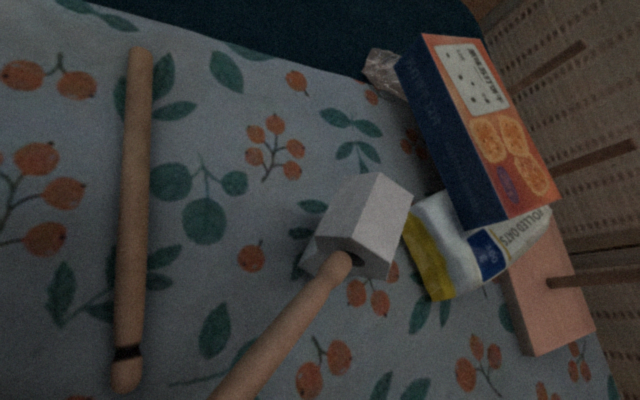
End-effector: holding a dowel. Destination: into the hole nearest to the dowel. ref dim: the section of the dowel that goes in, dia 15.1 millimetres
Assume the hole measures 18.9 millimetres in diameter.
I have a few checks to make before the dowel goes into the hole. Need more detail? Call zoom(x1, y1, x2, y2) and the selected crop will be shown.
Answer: zoom(240, 190, 380, 330)
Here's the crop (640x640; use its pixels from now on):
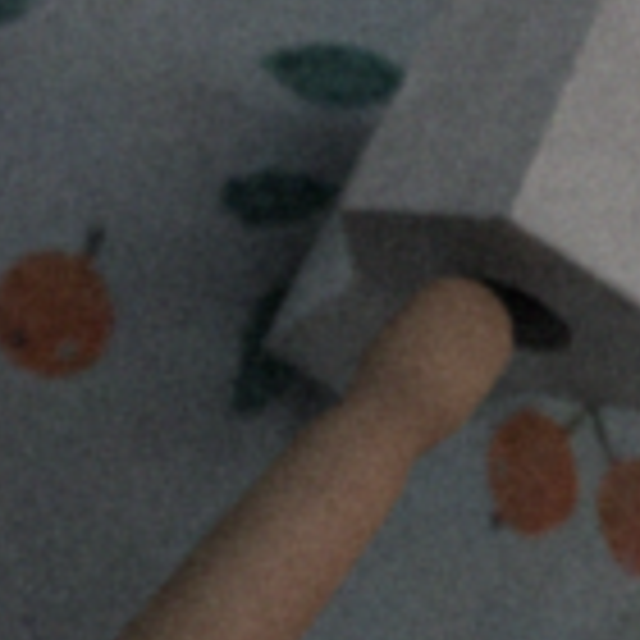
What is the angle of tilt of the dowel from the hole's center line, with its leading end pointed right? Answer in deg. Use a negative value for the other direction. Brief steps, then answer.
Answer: Leading end at [488, 292]
30 mm back along its center line: [338, 479]
If it were straight, that would be at [393, 512]
The difference has a component of 64.6 px left
At about 8.65 px/mm, that's 64.6 / 8.65 = 7.5 mm
Its tail end leans asin(7.5 / 30) = 14° that way, so its leading end points right
So: +14
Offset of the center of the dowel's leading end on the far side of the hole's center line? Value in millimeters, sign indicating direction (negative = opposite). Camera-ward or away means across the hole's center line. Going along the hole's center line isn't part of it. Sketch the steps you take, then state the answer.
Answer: Leading end at [488, 292], hole at [505, 314]
Gap along the axis ≈ 3.9 mm
Pushed straight in, it lands at [499, 266]
Its miss has a component of 41.4 px toward the camera
Scale that way ≈ 3.05 px/mm
Offset = 41.4 / 3.05 = 13.6 mm
So: -13.6
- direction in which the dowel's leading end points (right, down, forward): [0.63, -0.65, 0.42]
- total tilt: 15°
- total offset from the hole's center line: 13.9 mm
